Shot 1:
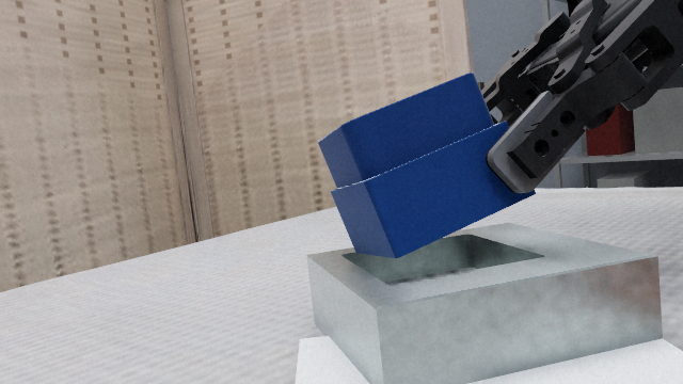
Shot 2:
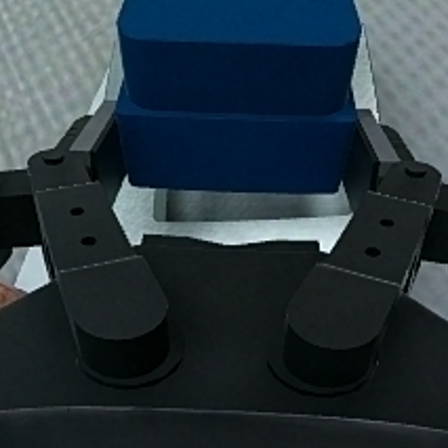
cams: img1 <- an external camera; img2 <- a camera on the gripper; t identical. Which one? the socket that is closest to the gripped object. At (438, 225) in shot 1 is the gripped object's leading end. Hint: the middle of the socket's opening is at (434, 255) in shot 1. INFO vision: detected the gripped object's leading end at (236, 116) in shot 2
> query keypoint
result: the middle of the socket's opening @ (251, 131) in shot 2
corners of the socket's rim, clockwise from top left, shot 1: (339, 254), (468, 233), (547, 256), (388, 285)
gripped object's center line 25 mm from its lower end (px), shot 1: (416, 172)
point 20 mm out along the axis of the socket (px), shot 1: (430, 210)
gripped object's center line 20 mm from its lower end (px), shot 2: (237, 71)
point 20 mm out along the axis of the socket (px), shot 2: (245, 102)
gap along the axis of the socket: 13.7 mm
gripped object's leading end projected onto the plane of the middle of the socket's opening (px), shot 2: (240, 135)
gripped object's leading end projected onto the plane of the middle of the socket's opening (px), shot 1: (441, 256)
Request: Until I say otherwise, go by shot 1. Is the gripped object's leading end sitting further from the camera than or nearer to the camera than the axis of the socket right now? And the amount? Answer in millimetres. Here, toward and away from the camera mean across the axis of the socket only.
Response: 2.9 mm nearer
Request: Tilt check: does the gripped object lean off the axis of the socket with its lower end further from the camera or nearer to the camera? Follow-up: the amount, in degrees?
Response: 1.4° nearer
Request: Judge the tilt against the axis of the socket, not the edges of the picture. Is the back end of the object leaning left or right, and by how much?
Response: Left, 17.0°
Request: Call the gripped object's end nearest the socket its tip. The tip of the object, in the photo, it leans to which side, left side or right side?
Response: right
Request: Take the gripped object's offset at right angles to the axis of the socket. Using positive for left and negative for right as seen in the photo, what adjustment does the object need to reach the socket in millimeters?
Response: +3.0 mm
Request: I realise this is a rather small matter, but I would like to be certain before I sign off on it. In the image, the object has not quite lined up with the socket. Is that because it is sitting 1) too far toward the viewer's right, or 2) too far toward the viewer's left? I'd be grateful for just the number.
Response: 1
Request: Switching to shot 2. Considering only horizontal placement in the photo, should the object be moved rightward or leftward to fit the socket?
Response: It should be moved rightward.
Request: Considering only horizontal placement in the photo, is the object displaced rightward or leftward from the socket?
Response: It's displaced leftward.
